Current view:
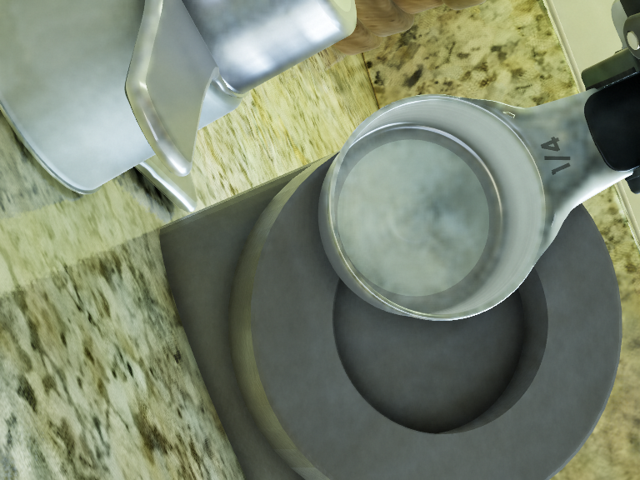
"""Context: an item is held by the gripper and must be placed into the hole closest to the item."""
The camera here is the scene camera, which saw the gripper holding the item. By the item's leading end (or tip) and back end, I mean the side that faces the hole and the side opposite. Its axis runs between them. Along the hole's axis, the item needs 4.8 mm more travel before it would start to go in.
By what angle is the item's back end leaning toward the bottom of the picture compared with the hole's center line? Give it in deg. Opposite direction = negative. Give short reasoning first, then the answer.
Leading end at (413, 217)
20 mm back along its center line: (433, 209)
If it were straight, that would be at (437, 209)
The difference has a component of 1.8 px toward the top of the picture
At about 3.8 px/mm, that's 1.8 / 3.8 = 0.5 mm
Its back end leans asin(0.5 / 20) = 1° that way, so its leading end points toward the bottom of the picture
So: -1
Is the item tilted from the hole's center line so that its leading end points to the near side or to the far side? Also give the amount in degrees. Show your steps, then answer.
If it were straight, the item would be seen about 20° from end-on
It's seen about 17° from end-on
Its back end leans 20 - 17 = 3° to the near side, so its leading end points to the far side
So: far side, 3°
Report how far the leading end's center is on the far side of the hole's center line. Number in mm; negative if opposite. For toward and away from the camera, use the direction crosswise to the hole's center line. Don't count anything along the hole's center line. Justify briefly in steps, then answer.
Leading end at (413, 217), hole at (441, 319)
Gap along the axis ≈ 4.8 mm
Pushed straight in, it lands at (407, 219)
Its miss has a component of 9.1 px to the near side
Scale that way ≈ 3.44 px/mm
Offset = 9.1 / 3.44 = 2.6 mm
So: -2.6
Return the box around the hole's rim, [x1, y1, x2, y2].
[332, 206, 548, 434]
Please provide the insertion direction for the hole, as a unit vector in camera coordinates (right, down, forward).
[-0.28, 0.09, 0.96]
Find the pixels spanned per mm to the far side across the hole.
3.4
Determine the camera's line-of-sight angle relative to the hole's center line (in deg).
20°
